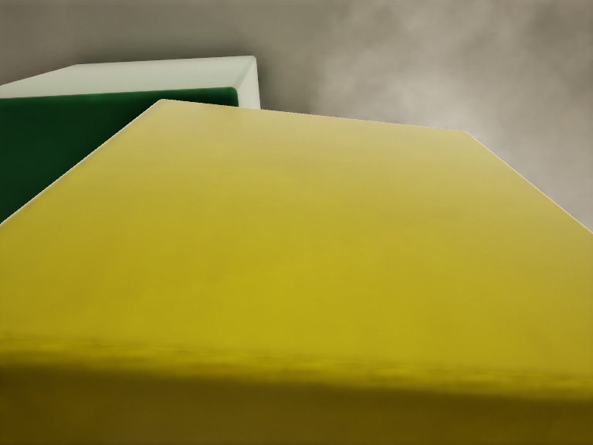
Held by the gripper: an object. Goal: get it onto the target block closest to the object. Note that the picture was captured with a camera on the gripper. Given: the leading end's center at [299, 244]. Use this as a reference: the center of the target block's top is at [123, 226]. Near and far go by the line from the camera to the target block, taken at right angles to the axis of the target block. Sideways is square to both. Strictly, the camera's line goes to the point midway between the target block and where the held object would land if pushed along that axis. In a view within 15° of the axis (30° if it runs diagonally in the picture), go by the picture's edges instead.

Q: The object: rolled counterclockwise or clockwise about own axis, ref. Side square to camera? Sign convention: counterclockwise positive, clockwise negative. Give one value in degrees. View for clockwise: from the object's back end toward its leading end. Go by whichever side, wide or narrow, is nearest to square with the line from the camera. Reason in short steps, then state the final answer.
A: Across its leading end, its midline runs from [167, 232] to [427, 255]
Square to the camera, that would run from [169, 246] to [430, 241]
So it's rolled about 7° clockwise
Answer: -7
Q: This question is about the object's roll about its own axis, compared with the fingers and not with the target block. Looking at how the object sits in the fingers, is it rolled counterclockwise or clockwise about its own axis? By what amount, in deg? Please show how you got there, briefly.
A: Across its leading end, its midline runs from [167, 232] to [427, 255]
Square in the fingers, that would run from [169, 247] to [430, 240]
So it's rolled about 8° clockwise
Answer: Clockwise, 8°
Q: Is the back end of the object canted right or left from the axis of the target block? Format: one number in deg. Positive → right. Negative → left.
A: -1
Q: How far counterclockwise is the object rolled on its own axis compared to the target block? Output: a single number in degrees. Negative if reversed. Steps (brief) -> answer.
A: Across its leading end, its midline runs from [167, 232] to [427, 255]
Matched to the target block, that would run from [169, 249] to [430, 239]
So it's rolled about 9° clockwise
Answer: -9
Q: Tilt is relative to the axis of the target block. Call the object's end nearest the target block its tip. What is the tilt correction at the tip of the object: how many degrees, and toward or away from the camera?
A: 2° away from the camera
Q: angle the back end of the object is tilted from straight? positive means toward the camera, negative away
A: -2°
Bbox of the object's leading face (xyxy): [157, 96, 468, 345]
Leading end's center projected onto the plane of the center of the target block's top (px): [298, 234]
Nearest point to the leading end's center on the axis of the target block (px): [115, 237]
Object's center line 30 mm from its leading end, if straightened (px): [306, 374]
